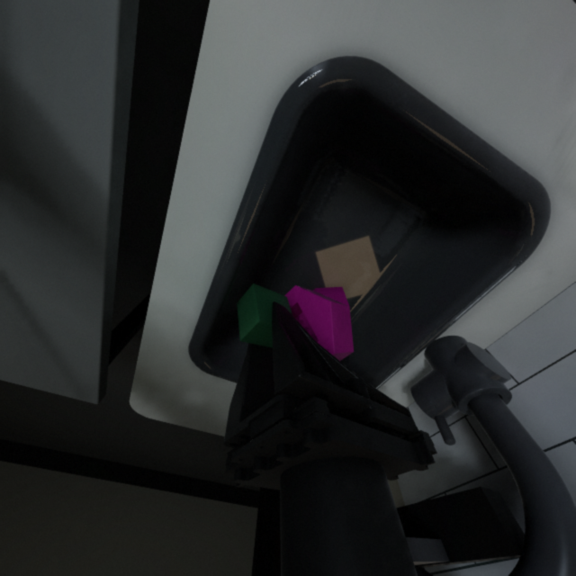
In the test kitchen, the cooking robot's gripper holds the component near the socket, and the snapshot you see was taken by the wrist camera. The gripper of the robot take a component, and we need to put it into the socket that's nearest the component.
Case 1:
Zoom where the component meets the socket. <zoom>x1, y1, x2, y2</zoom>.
<zoom>230, 260, 340, 370</zoom>
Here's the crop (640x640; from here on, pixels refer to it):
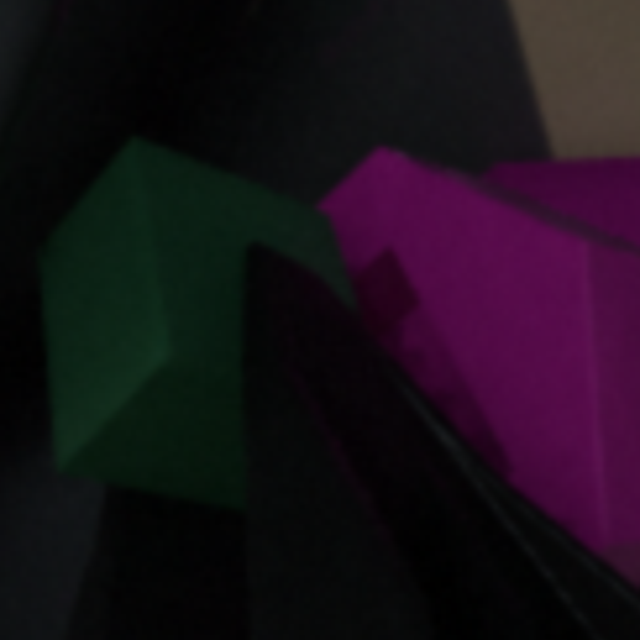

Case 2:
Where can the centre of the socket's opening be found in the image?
x=385, y=404

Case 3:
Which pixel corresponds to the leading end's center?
x=304, y=360

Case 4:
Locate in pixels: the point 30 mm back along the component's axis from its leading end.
x=135, y=308

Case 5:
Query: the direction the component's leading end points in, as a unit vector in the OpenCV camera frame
[0.76, 0.32, 0.57]

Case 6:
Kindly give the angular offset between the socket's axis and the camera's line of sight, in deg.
37°

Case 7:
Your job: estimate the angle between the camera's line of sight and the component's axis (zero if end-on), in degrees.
54°

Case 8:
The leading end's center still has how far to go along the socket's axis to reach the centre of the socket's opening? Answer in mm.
6.8 mm

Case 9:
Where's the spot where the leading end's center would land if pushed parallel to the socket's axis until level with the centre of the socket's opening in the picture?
x=333, y=363

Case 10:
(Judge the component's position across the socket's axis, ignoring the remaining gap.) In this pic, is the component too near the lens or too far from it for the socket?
Too far

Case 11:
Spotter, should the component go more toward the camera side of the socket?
Yes

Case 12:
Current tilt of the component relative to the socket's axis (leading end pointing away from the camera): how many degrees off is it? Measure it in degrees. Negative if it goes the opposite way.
-13

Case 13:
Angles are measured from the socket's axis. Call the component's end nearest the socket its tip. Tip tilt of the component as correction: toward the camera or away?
As correction, the tip should be tilted 13° away from the camera.

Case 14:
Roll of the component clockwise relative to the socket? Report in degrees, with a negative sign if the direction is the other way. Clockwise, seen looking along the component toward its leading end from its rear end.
+1

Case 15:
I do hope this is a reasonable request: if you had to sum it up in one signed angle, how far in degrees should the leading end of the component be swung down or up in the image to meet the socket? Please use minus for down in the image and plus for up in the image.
+10°
